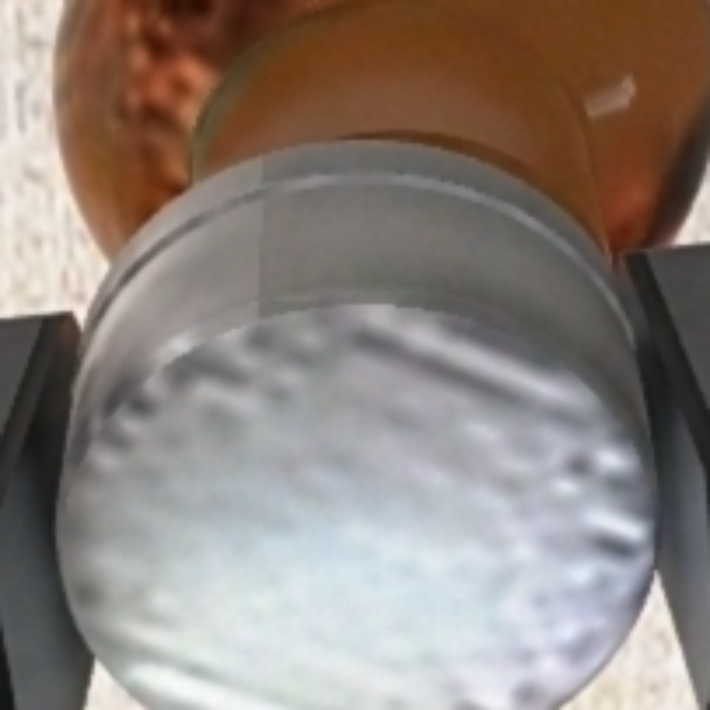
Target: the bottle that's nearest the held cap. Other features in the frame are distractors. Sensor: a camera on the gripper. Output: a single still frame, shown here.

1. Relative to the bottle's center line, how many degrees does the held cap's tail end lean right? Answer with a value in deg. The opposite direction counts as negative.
0
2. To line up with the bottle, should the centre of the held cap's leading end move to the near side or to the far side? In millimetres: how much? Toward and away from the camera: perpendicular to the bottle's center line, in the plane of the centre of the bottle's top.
0.1 mm to the near side
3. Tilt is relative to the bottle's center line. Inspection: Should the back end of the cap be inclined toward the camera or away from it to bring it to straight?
The back end should be inclined 4° toward the camera.
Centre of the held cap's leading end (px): [358, 383]
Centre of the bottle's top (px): [396, 335]
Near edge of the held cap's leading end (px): [338, 138]
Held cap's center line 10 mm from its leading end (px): [362, 469]
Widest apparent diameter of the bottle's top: 455 px
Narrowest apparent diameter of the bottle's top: 394 px
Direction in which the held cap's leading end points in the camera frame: [-0.03, -0.43, 0.90]
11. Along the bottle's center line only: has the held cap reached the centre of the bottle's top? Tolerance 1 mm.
No
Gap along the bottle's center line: 6.1 mm
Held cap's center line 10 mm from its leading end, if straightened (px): [362, 460]
